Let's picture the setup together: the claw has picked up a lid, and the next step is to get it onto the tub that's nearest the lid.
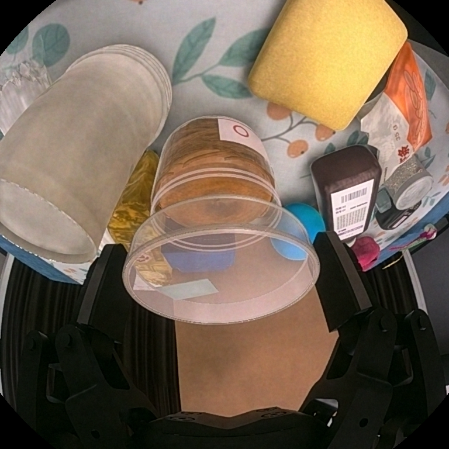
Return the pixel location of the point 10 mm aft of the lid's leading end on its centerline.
[222, 288]
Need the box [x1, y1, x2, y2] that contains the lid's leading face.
[130, 193, 309, 303]
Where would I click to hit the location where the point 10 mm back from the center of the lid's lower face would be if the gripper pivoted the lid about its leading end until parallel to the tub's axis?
[222, 289]
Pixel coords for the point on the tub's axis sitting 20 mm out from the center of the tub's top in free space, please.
[218, 254]
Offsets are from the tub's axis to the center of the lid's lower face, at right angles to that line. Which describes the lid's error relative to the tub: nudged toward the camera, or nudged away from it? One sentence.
It's nudged toward the camera.
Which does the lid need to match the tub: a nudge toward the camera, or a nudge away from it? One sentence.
It needs a nudge away from the camera.
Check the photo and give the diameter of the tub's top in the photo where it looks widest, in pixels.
132 px
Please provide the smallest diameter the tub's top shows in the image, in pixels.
77 px
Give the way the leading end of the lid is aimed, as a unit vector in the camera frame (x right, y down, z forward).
[-0.06, -0.69, 0.72]
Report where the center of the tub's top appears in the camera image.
[216, 223]
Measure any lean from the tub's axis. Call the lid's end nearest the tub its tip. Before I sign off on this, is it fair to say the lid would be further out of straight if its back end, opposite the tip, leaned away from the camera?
No
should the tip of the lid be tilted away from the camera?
no
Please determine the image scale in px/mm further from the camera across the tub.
0.9
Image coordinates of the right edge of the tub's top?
[280, 219]
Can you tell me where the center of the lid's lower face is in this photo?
[221, 268]
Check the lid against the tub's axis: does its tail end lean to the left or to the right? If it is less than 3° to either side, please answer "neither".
neither
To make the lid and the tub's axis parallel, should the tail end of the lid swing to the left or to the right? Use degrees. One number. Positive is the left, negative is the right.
-0.8
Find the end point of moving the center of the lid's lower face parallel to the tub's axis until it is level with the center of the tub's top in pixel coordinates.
[217, 210]
